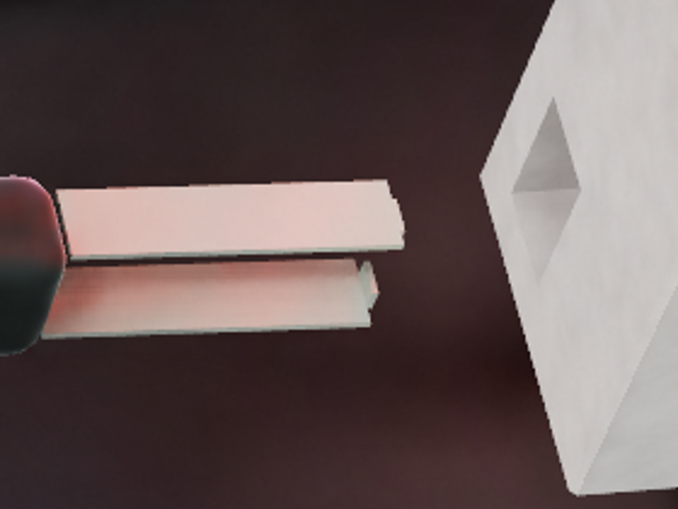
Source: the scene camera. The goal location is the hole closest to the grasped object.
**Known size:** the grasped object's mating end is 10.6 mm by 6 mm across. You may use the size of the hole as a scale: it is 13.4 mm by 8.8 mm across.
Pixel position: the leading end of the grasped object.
(384, 253)
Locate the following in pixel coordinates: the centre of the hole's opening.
(545, 191)
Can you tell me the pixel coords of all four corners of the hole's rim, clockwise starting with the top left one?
(553, 95), (581, 190), (537, 287), (510, 193)
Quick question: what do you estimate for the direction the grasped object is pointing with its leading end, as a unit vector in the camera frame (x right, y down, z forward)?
[0.96, -0.03, 0.29]
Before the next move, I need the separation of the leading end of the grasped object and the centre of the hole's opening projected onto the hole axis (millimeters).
15
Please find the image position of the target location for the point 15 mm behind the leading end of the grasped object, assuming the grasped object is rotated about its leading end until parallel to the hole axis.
(195, 267)
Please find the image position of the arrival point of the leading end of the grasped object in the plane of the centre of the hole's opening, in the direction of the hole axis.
(575, 240)
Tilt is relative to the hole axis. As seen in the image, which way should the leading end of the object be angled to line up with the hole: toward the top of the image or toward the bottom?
top
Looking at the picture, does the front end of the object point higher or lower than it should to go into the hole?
lower
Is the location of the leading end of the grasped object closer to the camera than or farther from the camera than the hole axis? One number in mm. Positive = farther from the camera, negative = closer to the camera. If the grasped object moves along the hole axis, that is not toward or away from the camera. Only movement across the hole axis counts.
-6
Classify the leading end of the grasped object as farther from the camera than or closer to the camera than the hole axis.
closer
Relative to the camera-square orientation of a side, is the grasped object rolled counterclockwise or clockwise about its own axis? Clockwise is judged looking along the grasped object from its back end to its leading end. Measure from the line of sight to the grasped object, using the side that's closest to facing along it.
counterclockwise
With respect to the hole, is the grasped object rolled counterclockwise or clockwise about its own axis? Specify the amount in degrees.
2° counterclockwise
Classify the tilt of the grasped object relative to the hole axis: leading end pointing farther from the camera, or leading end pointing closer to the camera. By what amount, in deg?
1° farther
